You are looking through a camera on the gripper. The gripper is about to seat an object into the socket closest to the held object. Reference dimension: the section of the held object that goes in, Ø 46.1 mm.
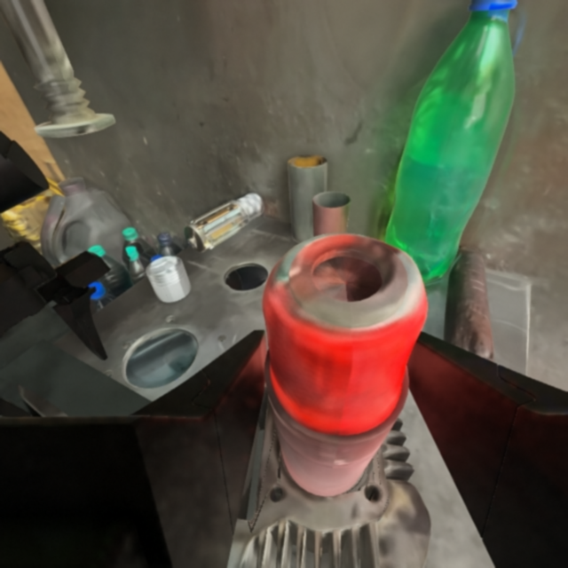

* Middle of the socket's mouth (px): (321, 446)
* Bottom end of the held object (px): (323, 446)
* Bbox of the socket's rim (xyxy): [281, 407, 363, 494]
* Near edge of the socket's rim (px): (318, 495)
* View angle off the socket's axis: 20°
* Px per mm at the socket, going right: 1.7
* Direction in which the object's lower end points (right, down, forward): [0.06, 0.68, 0.73]
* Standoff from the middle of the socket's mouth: 6 mm
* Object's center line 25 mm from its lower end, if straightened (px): (324, 427)

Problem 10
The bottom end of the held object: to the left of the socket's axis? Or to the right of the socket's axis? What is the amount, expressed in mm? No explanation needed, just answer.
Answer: 1 mm right

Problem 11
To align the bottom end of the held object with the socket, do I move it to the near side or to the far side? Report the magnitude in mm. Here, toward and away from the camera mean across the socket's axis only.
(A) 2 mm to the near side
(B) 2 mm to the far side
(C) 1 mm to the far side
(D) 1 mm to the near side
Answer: B

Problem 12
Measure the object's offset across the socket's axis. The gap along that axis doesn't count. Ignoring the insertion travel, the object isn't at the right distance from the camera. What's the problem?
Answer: It's too close to the camera.

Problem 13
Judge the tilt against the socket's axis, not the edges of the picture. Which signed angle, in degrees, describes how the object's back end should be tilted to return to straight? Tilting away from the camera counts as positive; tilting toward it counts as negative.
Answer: +6°

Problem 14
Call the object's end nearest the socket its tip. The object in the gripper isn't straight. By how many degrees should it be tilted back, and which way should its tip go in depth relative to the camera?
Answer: 6°, tip toward the camera
